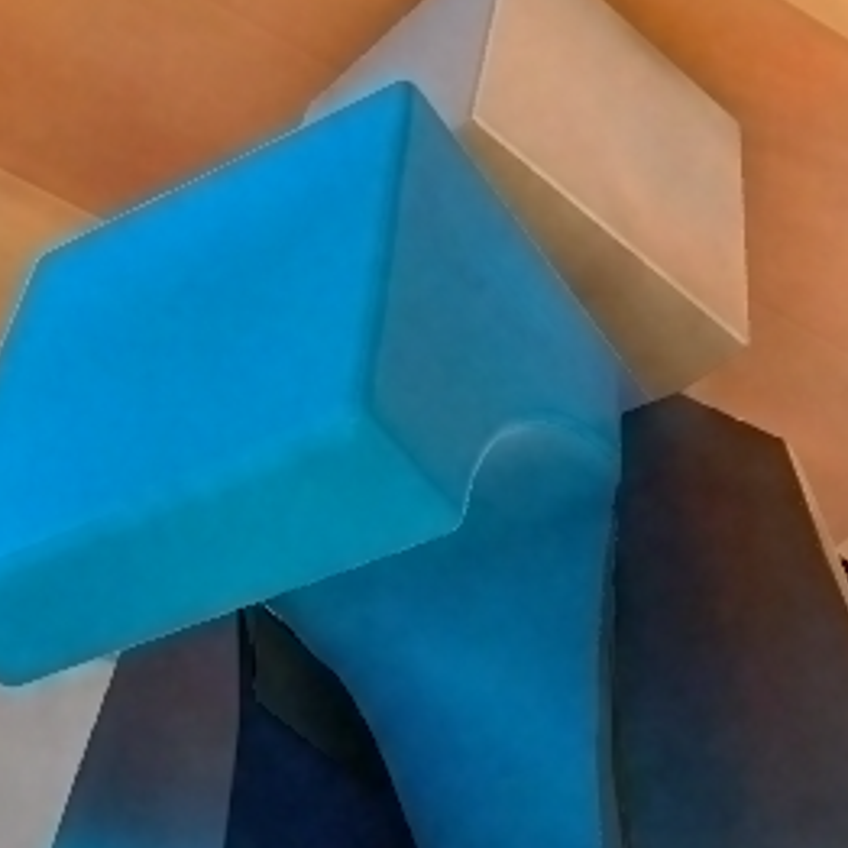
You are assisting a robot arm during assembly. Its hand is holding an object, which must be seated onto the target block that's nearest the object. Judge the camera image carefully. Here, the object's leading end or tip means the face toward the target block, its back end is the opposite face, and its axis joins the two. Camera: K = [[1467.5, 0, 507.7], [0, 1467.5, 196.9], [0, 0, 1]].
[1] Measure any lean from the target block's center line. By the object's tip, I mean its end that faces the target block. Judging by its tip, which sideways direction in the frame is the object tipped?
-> Left
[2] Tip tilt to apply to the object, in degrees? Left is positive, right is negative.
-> -3°
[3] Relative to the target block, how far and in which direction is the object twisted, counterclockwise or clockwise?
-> It's twisted 16° clockwise.
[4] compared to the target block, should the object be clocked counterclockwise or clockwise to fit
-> counterclockwise
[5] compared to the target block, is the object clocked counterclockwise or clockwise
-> clockwise
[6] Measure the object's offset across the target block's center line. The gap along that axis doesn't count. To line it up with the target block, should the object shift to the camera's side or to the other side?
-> the camera's side
